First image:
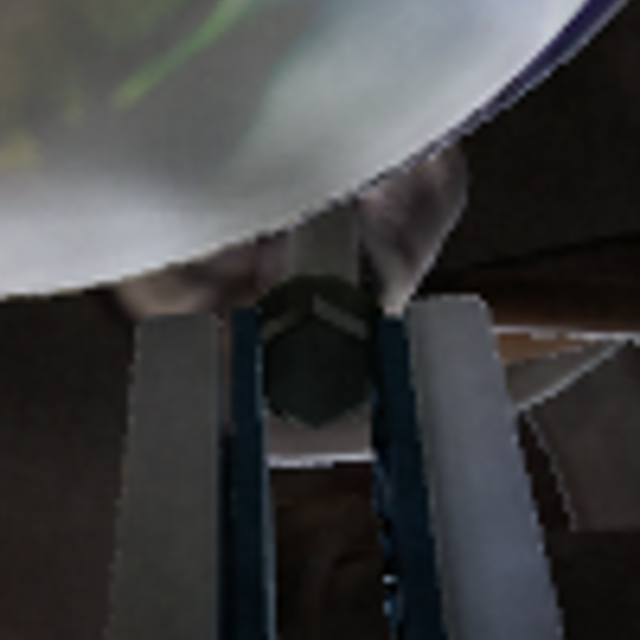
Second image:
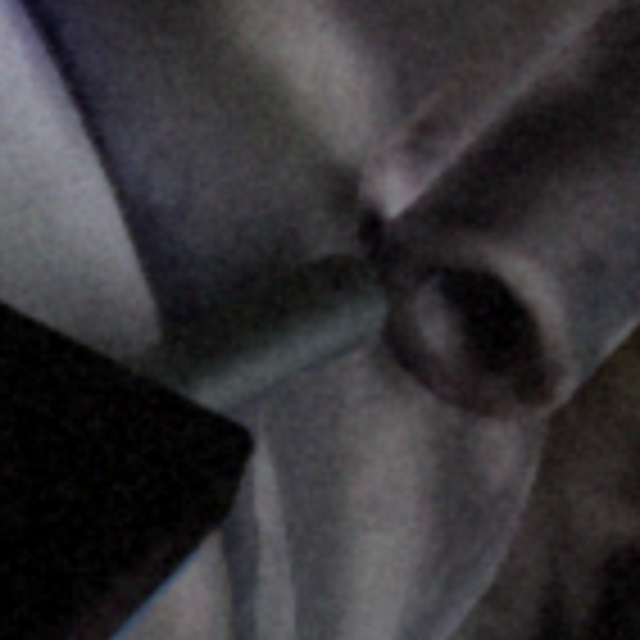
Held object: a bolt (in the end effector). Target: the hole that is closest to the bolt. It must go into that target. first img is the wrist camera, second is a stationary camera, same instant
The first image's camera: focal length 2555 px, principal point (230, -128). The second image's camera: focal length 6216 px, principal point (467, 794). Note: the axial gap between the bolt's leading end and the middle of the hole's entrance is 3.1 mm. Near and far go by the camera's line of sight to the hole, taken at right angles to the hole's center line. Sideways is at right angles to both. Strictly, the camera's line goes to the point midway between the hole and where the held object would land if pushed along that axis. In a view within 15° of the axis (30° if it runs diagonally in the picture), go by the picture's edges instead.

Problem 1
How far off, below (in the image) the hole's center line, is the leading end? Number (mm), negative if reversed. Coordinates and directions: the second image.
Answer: -5.9
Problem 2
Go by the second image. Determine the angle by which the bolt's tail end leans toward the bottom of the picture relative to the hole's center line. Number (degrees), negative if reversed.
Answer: -11
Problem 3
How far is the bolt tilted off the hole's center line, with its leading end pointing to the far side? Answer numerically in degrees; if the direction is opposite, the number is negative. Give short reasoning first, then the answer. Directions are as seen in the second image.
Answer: Leading end at (352, 296)
10 mm back along its center line: (252, 349)
If it were straight, that would be at (259, 388)
The difference has a component of 19.1 px to the near side
At about 10.7 px/mm, that's 19.1 / 10.7 = 1.8 mm
Its tail end leans asin(1.8 / 10) = 10° that way, so its leading end points to the far side
Answer: 10
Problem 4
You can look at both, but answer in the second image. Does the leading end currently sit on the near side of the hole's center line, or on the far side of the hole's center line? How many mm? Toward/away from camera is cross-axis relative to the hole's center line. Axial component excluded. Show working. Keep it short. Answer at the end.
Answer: The second image: leading end at (352, 296), hole at (464, 324)
The first image: leading end at (324, 222), hole at (331, 271)
Let g be the gap along the axis, d the offset away from the second image's camera, and s the offset downward in the second image
s ≈ -5.9 mm
In the second image it looks 3.5 mm out along the axis: 0.76 g + 0.65 d + 0.01 s = 3.5
In the first image it looks -2.8 mm across the axis (right is positive): -0.98 d + 0.17 s = -2.8
Solving: g = 3.1 mm, d = 1.8 mm
Answer: far side, 1.8 mm
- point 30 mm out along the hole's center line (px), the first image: (239, 420)
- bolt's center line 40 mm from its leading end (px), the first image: (314, 374)
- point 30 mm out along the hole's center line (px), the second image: (180, 612)
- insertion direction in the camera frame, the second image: [0.54, -0.59, 0.60]
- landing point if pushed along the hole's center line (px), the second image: (381, 268)
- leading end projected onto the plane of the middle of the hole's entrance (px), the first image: (333, 209)
